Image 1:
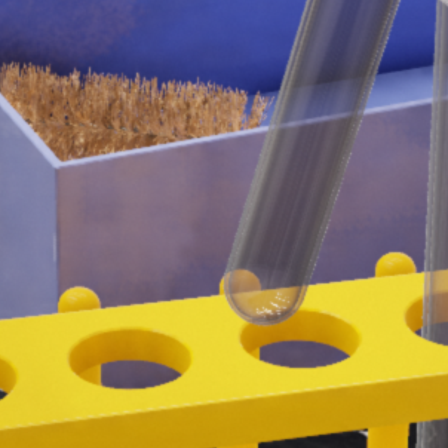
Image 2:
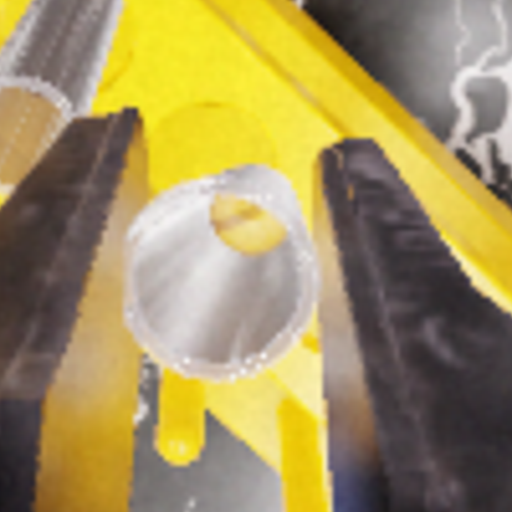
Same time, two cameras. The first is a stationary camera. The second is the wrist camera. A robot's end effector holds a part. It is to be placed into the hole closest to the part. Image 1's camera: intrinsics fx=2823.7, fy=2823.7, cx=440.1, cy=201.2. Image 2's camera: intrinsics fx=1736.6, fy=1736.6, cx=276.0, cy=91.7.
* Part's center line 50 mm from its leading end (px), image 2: (245, 223)
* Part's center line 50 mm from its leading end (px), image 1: (326, 87)
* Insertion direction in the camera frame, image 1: [-0.05, 0.89, 0.45]
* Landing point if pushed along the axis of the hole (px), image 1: (254, 345)

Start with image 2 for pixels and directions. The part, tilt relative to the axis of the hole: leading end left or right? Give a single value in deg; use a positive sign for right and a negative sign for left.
+2

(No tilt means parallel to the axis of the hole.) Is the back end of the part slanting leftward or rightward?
It slants leftward.
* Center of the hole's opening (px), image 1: (300, 337)
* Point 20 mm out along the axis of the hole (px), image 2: (207, 201)

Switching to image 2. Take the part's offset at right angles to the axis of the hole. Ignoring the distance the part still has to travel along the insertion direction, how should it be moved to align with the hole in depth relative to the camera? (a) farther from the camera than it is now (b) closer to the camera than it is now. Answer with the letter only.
b

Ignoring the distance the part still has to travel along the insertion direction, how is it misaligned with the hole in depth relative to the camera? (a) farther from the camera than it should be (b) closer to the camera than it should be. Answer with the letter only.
a
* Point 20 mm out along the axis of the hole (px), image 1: (302, 241)
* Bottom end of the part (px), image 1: (254, 317)
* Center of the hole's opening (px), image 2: (209, 167)
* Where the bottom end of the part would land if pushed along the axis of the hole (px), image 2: (252, 200)
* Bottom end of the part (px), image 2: (252, 210)

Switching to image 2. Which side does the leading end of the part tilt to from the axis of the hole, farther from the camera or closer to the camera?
Farther

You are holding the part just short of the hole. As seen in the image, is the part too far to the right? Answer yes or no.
Yes

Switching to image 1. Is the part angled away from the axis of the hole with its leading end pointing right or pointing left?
Left

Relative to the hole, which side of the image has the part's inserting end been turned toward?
Left
